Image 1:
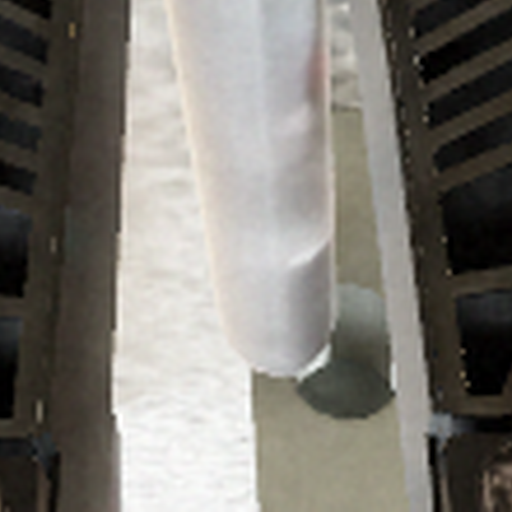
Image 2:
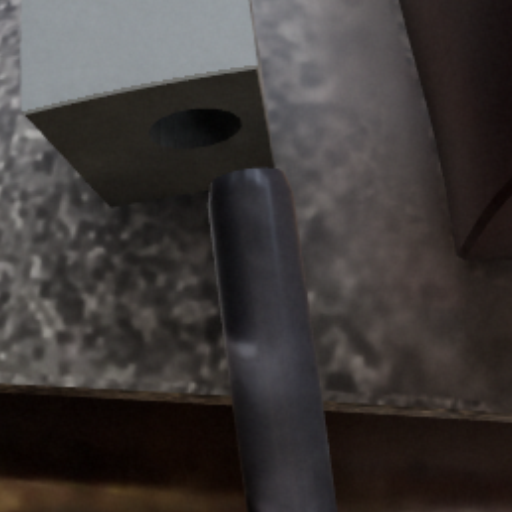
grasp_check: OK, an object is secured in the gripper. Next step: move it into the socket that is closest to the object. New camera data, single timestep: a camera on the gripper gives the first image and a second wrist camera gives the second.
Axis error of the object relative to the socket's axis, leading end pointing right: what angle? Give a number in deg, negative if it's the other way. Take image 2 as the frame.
0
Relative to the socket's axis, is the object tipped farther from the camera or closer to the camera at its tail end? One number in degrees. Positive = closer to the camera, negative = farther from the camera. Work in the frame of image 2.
-4
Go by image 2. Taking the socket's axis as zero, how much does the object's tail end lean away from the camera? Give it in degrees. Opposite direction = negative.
+4
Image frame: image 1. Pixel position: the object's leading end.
[278, 321]
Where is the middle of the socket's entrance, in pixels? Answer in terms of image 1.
[344, 349]
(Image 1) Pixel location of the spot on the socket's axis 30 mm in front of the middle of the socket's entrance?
[342, 262]
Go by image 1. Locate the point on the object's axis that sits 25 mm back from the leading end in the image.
[269, 229]
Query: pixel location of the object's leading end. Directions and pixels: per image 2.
[248, 178]
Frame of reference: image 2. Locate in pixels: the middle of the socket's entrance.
[194, 129]
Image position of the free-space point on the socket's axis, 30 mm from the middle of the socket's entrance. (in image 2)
[211, 278]
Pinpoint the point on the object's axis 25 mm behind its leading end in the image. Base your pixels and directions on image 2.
[265, 310]
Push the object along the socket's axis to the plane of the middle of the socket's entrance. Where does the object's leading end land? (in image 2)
[240, 122]
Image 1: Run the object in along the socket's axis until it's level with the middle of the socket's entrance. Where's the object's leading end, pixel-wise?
[282, 353]
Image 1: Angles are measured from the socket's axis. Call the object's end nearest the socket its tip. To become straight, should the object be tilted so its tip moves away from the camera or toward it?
It should be tilted so its tip moves away from the camera.
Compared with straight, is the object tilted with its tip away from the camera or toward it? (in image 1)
It's tilted with its tip toward the camera.
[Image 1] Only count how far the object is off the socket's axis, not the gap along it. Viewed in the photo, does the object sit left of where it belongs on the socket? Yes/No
Yes
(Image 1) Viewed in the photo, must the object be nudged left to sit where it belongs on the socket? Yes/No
No
